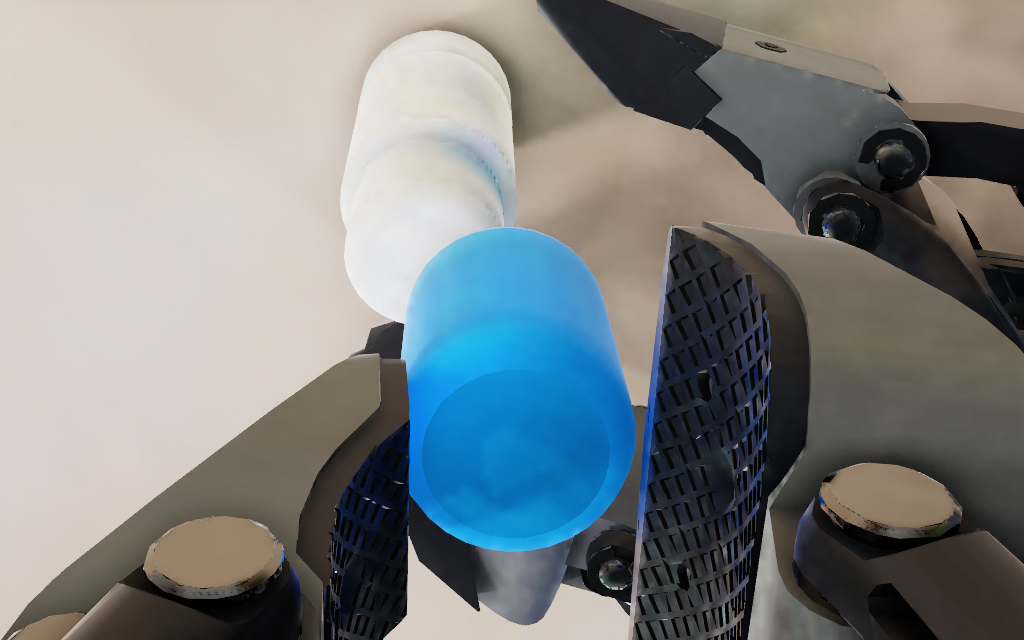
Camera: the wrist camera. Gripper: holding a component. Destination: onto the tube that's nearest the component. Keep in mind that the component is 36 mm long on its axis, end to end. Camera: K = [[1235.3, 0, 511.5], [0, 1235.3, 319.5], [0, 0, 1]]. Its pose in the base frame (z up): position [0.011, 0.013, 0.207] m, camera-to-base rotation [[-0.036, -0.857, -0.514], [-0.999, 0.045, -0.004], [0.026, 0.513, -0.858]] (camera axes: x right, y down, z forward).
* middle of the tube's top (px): (425,261)
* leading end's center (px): (505,321)
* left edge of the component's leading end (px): (405,320)
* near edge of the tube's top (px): (424,186)
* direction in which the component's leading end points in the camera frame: [-0.03, -0.36, 0.93]
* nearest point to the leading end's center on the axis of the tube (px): (420,324)
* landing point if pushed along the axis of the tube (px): (503,258)
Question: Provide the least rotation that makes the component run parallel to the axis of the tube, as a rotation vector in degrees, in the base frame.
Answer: [-1, -10, 0]
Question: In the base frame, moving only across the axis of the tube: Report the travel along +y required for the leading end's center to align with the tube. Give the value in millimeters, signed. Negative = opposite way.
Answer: 10.5
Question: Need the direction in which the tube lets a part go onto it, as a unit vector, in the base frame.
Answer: [0.00, 0.00, -1.00]
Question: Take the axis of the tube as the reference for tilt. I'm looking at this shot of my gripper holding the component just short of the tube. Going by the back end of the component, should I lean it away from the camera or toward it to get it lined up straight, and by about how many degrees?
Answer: Away from the camera, 10°
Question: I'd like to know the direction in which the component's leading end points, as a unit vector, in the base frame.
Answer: [-0.17, 0.01, -0.99]
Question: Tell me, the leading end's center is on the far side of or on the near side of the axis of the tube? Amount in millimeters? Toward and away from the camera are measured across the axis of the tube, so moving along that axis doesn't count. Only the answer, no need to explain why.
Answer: near side, 0.6 mm
